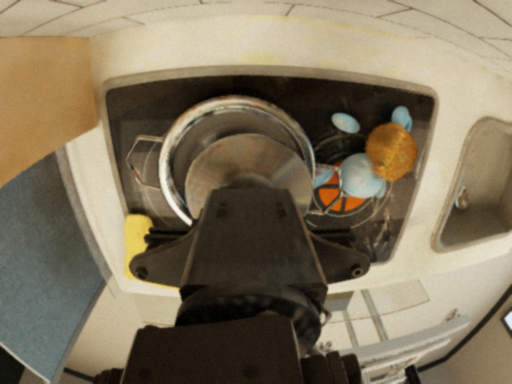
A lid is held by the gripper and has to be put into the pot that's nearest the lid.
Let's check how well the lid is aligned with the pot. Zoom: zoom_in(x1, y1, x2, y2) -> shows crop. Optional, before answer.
zoom_in(130, 70, 380, 320)
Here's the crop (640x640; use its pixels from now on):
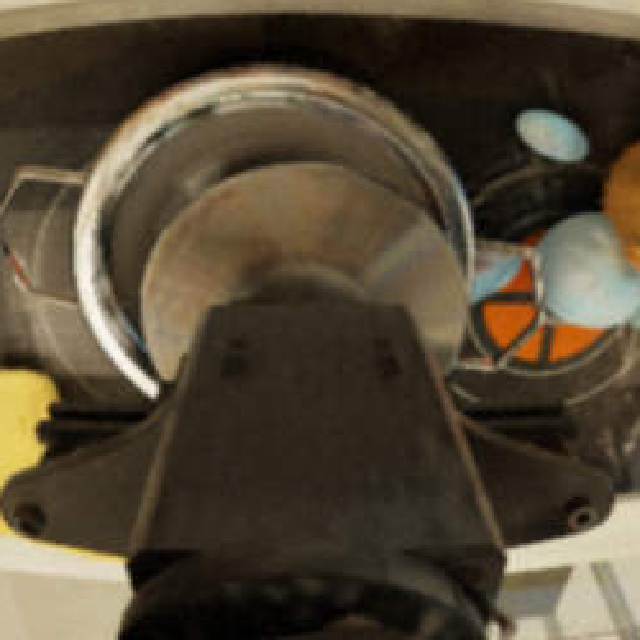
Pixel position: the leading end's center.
x=303, y=324
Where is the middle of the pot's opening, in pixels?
x=268, y=277
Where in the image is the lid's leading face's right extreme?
x=465, y=329
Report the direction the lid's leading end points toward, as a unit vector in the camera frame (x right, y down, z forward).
[-0.03, -0.49, 0.87]
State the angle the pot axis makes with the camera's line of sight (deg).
26°
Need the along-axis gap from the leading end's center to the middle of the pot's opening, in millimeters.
3.4 mm
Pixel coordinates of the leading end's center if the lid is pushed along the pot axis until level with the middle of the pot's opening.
x=303, y=317
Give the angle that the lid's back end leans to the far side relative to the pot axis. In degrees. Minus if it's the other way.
1
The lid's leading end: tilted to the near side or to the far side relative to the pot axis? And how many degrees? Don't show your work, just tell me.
Near side, 1°
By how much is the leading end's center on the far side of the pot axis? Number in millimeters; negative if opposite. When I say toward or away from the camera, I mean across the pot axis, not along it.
11.0
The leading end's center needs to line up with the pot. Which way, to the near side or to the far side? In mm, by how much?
Near side, 11.0 mm
